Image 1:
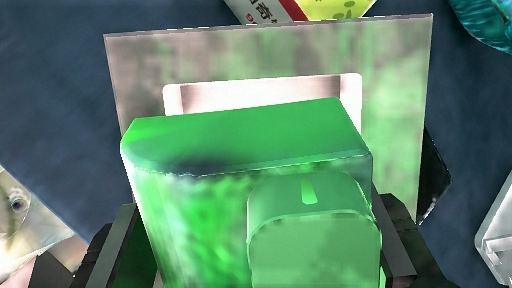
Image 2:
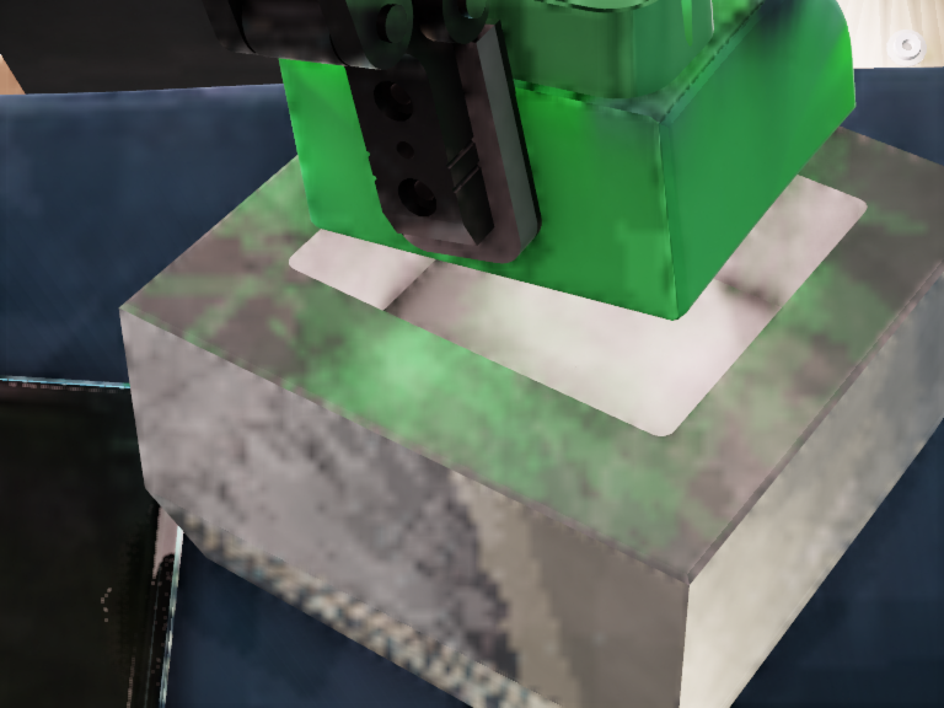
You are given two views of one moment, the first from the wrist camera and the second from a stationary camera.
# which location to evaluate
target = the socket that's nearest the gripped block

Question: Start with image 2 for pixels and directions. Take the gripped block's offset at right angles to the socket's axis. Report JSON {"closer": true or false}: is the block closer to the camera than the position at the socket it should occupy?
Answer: {"closer": false}
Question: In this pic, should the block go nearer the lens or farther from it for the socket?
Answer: Nearer
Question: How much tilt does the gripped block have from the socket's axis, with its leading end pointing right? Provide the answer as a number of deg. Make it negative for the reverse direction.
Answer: 6.9
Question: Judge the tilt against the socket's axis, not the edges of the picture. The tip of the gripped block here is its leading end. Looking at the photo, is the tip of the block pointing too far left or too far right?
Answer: It's pointing too far right.
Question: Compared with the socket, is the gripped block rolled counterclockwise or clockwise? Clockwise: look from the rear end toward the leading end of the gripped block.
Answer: Counterclockwise
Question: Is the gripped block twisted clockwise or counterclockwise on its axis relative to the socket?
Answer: Counterclockwise
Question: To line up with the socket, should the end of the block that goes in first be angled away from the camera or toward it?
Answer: away
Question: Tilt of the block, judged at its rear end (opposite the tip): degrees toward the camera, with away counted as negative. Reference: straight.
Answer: -5.0°
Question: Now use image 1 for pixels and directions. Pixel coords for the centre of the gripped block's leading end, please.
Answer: x=248, y=199
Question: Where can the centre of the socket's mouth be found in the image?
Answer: x=267, y=179
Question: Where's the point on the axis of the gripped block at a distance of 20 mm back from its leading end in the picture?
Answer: x=248, y=239
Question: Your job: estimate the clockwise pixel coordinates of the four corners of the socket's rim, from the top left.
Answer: x=161, y=84, x=362, y=72, x=356, y=259, x=187, y=269
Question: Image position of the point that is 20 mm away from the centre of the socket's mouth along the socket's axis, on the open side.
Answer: x=270, y=206
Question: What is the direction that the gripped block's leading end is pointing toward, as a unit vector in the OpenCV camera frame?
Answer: [-0.01, -0.45, 0.89]
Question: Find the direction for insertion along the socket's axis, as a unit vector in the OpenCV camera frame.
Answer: [-0.02, -0.31, 0.95]
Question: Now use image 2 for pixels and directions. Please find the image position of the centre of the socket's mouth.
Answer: x=579, y=233
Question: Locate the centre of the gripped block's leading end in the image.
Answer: x=584, y=167
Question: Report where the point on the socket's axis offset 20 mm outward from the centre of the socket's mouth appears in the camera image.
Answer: x=582, y=134
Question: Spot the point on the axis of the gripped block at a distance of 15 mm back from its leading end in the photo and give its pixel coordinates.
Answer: x=575, y=87
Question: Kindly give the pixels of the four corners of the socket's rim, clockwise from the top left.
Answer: x=280, y=263, x=507, y=59, x=871, y=203, x=666, y=440
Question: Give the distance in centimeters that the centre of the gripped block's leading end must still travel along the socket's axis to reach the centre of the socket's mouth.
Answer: 0.72 cm
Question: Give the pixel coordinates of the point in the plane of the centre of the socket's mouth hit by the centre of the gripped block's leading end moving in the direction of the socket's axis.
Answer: x=583, y=202
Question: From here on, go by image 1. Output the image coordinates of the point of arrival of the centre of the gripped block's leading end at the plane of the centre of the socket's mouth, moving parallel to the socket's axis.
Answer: x=248, y=189
